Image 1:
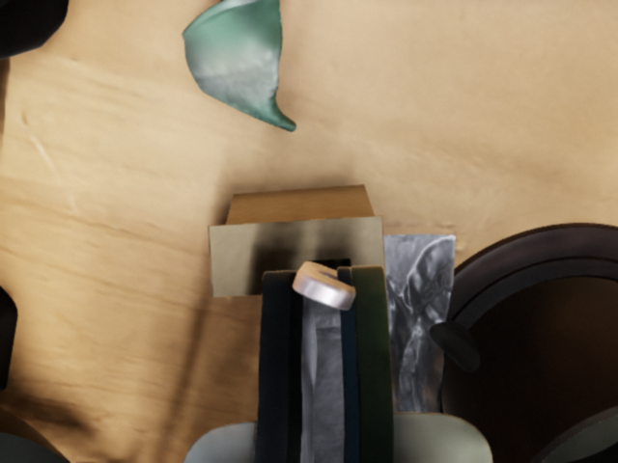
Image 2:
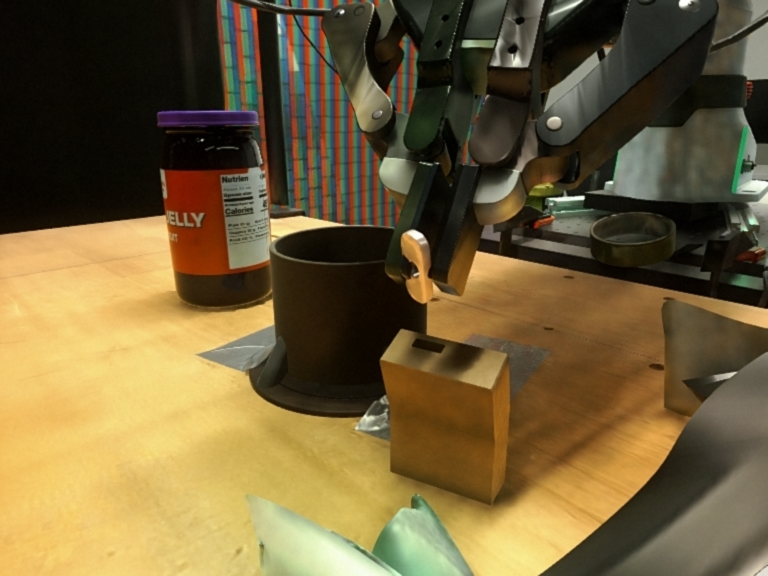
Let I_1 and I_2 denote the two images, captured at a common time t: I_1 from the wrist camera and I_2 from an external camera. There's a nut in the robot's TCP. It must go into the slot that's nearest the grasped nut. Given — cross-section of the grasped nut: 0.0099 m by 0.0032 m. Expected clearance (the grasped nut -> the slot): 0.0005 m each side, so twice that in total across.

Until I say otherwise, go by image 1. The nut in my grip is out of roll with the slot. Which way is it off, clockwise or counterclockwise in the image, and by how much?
Clockwise, by 24.7°.

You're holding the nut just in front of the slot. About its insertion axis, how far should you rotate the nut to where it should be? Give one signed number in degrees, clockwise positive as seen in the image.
-24.7°

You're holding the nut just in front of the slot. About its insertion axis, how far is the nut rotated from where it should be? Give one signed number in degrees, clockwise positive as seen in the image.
+24.7°

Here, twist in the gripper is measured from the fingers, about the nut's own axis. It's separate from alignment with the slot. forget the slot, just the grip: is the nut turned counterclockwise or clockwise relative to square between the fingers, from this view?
clockwise

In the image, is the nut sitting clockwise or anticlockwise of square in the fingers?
clockwise
